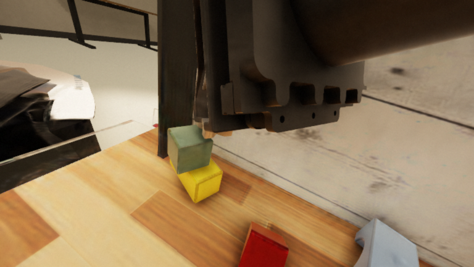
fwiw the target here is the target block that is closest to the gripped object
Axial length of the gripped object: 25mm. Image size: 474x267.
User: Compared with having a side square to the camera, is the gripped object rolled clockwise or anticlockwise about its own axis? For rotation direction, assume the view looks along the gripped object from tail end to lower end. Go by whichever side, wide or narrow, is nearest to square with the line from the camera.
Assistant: Anticlockwise

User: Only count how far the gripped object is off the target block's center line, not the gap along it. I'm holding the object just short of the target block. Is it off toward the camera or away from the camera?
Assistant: It's off away from the camera.

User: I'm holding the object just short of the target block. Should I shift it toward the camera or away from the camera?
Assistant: I should shift it toward the camera.

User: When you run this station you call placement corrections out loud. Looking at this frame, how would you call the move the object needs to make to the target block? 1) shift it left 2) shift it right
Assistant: 1

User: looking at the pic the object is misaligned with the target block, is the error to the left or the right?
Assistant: to the right

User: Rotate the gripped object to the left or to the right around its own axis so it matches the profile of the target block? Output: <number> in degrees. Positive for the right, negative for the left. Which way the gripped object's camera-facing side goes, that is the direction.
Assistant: +7

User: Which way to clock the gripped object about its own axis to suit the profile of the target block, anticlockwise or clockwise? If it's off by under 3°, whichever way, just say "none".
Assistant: Anticlockwise

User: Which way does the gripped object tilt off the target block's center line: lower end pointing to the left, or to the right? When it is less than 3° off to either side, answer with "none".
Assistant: none
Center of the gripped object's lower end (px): (213, 129)
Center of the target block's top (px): (190, 134)
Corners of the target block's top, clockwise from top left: (167, 127), (199, 123), (214, 140), (178, 148)
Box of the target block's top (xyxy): [167, 123, 214, 148]
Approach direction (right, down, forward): [-0.22, 0.83, 0.51]
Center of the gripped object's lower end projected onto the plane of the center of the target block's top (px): (212, 133)
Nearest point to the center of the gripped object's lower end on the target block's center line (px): (190, 129)
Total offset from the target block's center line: 20 mm
